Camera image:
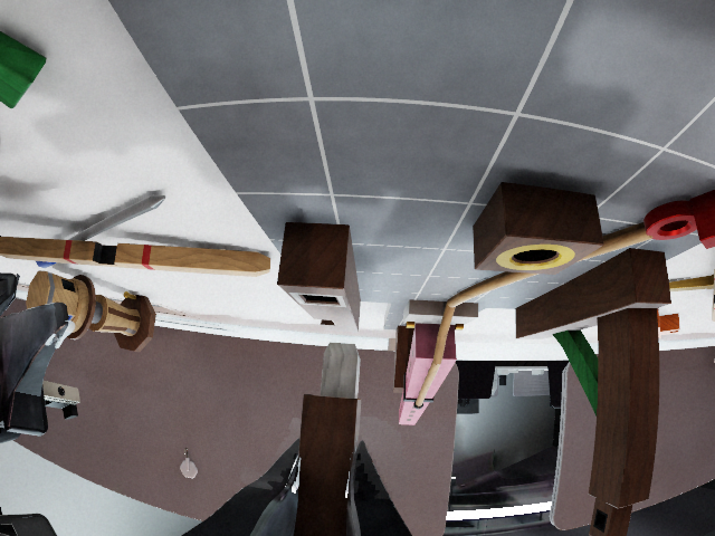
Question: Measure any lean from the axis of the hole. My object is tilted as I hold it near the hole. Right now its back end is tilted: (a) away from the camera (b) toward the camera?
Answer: b
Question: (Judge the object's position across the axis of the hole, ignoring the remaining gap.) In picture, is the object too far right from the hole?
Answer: Yes
